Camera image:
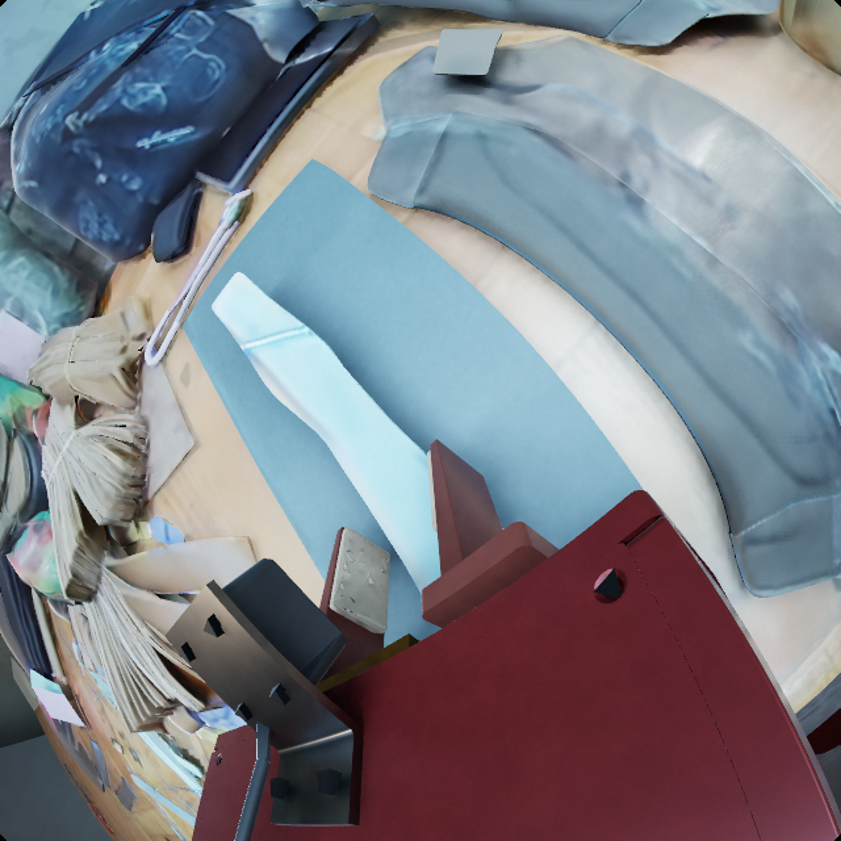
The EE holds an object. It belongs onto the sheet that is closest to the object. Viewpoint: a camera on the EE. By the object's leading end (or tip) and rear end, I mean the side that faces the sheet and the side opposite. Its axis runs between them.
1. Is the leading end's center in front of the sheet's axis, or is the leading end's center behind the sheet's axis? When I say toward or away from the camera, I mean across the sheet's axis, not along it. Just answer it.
behind

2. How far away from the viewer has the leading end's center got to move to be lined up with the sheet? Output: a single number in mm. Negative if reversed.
-4.4

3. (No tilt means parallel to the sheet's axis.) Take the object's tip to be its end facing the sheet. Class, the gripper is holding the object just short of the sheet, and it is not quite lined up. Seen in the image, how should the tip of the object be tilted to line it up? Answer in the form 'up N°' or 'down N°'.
down 8°

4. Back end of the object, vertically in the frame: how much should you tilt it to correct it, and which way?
8°, up

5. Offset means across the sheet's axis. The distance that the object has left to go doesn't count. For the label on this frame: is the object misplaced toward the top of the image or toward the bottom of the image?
Top

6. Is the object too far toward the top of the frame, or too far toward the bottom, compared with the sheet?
Too far toward the top

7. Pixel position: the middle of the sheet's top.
[422, 509]

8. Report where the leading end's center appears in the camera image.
[387, 475]

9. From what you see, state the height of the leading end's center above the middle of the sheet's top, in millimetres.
14.3

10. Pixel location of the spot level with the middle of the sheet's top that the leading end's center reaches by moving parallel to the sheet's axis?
[403, 473]
